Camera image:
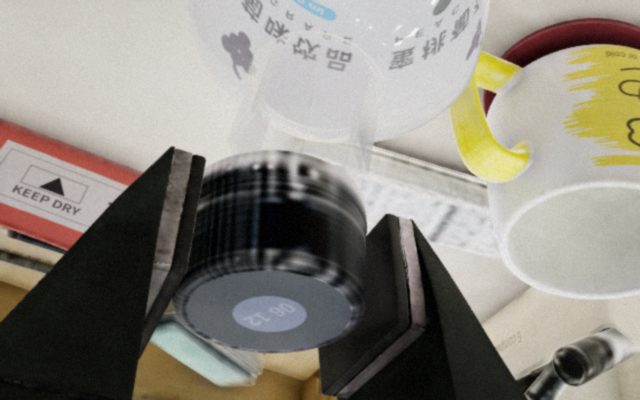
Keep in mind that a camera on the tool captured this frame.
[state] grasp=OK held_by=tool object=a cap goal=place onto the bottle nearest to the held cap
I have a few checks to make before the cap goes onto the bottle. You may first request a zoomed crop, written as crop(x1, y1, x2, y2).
crop(100, 10, 470, 380)
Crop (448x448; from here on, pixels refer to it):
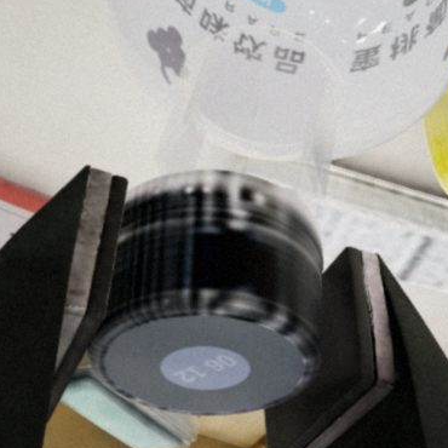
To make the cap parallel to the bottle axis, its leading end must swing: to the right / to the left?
right
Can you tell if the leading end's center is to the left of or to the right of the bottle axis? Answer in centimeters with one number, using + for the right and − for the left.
-0.14
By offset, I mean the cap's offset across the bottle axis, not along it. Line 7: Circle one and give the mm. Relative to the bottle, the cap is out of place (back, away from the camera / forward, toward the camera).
Back, away from the camera, 1.9 mm
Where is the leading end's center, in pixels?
[210, 242]
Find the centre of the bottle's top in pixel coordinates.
[238, 179]
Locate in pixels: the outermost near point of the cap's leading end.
[230, 168]
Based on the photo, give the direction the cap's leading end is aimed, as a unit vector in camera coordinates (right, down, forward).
[-0.01, -0.78, 0.62]
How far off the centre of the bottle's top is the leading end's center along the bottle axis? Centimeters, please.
1.15 cm
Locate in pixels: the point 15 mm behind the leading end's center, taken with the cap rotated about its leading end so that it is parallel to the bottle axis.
[185, 330]
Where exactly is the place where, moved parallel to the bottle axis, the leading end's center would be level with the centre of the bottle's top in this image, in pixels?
[227, 185]
